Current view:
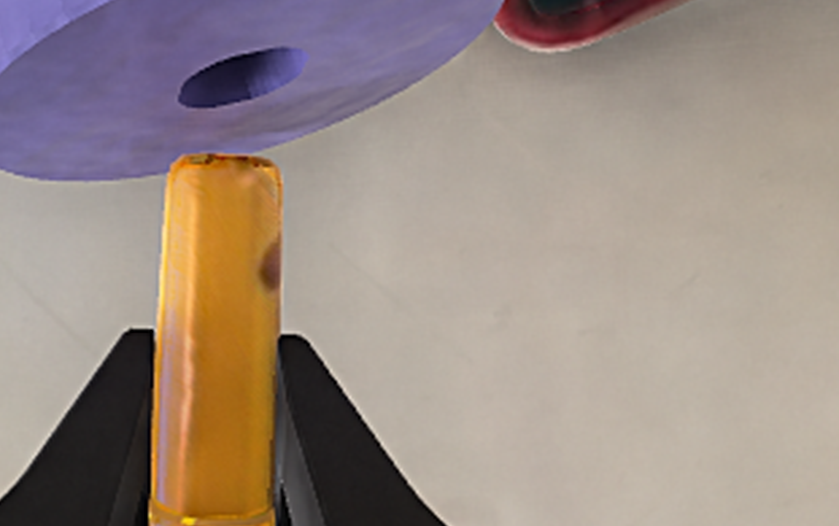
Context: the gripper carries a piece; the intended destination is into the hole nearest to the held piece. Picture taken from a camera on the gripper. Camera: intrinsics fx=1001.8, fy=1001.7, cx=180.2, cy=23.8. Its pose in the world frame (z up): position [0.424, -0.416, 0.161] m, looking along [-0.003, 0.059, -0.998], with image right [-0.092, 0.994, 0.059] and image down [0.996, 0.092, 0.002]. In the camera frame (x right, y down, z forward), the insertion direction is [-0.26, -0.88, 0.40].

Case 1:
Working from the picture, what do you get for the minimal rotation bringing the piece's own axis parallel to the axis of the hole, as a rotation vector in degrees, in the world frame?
[-2, -16, 17]
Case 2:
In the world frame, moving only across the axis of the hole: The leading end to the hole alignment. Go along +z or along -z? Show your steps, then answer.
Move right ≈ 4.0 mm, along [-0.38, 0.92, 0.08]
Move farther from the camera ≈ -11.6 mm, along [0.36, 0.23, -0.91]
z: 4.0 × 0.08 + -11.6 × -0.91 = 10.9 mm
So: +z
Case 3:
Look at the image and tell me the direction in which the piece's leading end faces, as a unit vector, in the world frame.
[-0.99, -0.04, -0.16]
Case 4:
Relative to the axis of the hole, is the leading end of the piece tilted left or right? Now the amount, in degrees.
Right, 20°
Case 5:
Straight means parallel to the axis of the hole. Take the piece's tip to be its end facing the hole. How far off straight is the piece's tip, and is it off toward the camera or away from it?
13°, toward the camera
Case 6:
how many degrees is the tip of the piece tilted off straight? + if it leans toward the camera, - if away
+13°
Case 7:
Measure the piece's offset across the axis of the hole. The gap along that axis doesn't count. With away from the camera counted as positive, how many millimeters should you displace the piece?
-11.6 mm
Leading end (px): (225, 154)
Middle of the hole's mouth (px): (243, 79)
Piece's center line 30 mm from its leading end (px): (214, 447)
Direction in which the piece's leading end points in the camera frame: [0.05, -0.99, 0.16]
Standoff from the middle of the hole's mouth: 3.5 mm
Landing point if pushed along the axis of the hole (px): (216, 124)
